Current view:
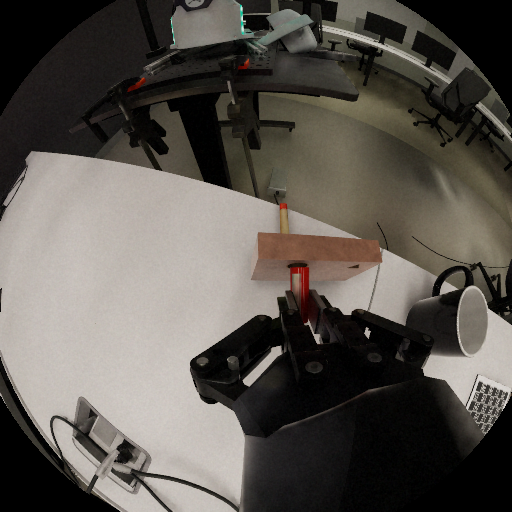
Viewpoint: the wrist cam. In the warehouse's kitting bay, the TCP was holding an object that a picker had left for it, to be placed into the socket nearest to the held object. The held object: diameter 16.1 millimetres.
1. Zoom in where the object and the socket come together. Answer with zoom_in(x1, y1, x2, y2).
zoom_in(250, 230, 350, 330)
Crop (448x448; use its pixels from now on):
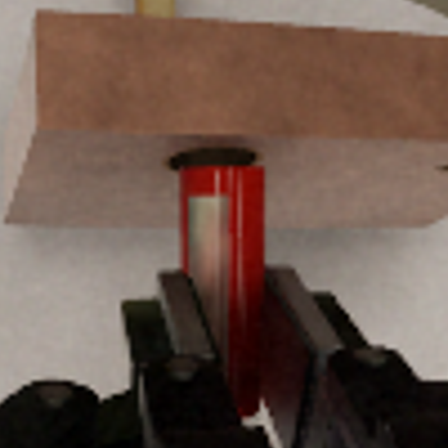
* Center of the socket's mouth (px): (212, 161)
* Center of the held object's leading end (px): (221, 167)
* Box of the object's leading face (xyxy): [178, 166, 264, 168]
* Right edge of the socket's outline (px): (257, 157)
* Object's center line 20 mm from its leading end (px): (222, 275)
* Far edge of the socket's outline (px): (213, 173)
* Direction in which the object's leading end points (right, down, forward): [-0.01, -1.00, 0.08]
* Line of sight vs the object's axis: 89 degrees
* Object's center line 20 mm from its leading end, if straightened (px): (227, 274)
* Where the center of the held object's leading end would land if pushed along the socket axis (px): (220, 145)
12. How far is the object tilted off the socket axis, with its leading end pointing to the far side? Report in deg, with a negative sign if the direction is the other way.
-15
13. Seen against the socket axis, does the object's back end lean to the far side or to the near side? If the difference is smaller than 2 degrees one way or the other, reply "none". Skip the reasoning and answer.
Far side
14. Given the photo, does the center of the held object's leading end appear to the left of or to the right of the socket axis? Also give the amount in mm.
1.7 mm right
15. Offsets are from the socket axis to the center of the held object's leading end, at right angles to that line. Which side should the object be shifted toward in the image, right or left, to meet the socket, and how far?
Left, 1.7 mm
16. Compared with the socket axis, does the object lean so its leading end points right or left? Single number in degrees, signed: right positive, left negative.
3
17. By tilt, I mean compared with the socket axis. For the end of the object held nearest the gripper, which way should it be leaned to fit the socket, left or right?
right
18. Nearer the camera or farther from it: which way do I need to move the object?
Farther from it.
